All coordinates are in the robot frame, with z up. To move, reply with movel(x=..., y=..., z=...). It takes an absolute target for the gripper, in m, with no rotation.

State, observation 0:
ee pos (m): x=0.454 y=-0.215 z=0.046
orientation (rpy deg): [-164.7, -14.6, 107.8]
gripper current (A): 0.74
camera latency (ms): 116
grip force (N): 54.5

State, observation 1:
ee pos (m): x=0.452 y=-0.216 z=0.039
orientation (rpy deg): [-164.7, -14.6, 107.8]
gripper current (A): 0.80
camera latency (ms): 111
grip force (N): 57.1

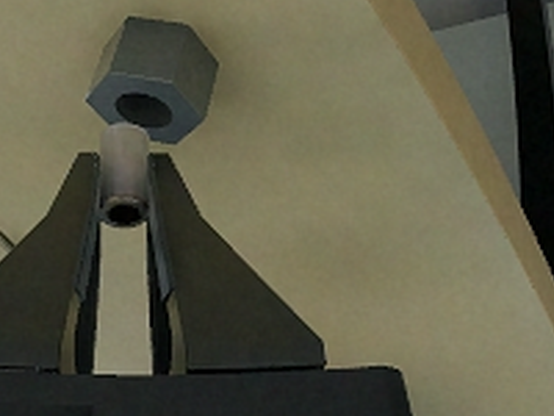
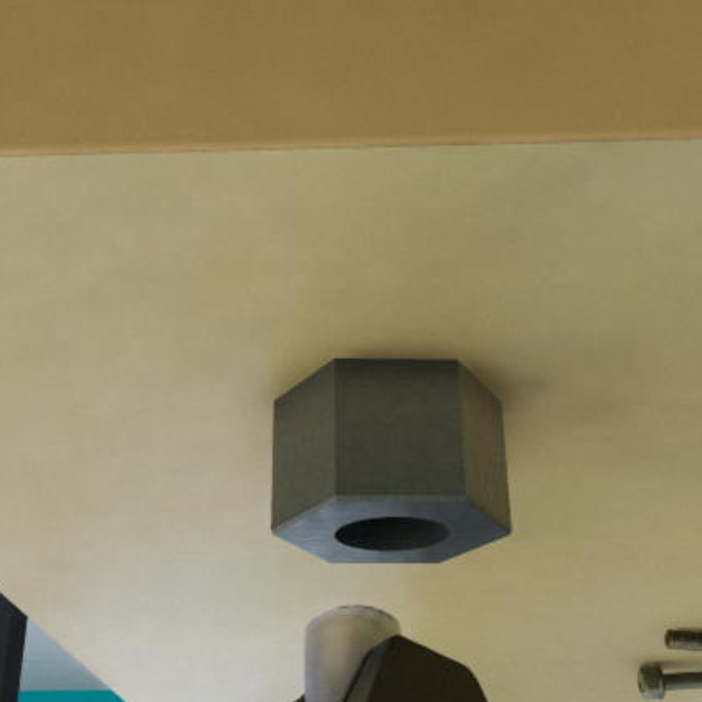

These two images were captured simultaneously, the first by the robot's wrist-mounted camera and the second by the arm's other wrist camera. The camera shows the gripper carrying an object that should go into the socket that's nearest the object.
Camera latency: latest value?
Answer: 111 ms
